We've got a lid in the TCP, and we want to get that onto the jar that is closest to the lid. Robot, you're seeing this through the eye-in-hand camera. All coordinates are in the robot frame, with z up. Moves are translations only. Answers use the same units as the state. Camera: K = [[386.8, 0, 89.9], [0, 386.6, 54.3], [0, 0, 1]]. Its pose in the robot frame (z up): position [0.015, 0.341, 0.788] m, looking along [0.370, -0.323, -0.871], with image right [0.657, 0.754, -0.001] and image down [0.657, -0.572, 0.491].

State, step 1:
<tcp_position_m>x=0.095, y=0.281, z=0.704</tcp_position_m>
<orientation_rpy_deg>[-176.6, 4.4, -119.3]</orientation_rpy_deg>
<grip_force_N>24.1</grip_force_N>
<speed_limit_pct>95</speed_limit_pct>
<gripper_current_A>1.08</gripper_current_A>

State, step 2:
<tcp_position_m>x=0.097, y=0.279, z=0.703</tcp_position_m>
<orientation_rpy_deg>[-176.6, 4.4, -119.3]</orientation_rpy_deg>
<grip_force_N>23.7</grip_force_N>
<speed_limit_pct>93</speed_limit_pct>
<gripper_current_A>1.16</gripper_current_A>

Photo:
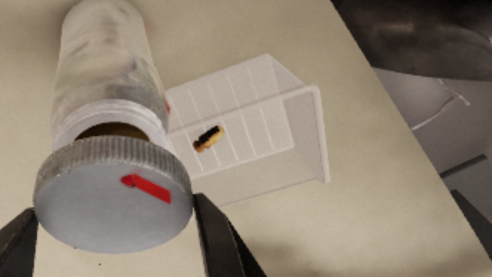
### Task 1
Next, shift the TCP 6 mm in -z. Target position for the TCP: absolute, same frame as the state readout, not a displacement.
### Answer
x=0.097, y=0.279, z=0.697

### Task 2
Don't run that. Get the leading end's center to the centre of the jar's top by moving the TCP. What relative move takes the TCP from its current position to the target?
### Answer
x=0.004, y=-0.003, z=-0.020
